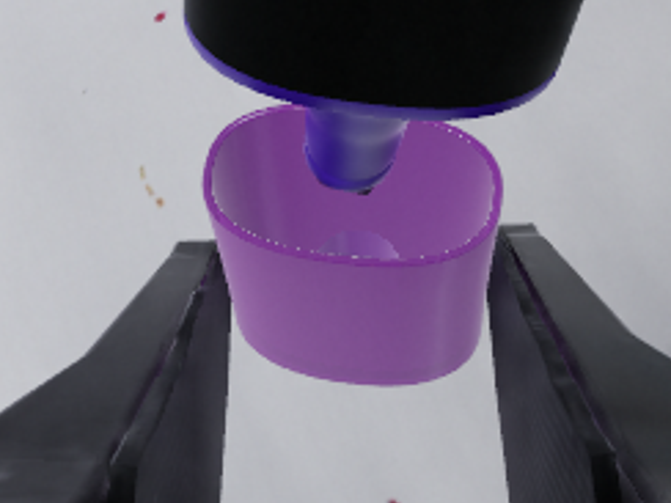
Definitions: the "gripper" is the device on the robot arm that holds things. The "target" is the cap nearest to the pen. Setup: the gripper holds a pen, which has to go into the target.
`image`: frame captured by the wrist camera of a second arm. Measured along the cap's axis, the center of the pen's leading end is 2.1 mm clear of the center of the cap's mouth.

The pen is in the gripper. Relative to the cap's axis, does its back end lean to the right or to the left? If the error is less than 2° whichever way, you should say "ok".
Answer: Right
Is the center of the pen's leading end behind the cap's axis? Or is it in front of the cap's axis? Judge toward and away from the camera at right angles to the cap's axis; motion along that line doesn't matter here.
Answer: In front
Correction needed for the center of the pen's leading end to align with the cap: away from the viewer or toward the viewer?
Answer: Away
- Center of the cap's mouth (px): [352, 181]
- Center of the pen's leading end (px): [343, 187]
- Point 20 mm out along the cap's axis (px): [345, 54]
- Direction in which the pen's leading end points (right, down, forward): [-0.09, 0.60, 0.79]
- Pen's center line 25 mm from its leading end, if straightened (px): [333, 20]
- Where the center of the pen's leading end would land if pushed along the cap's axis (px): [344, 199]
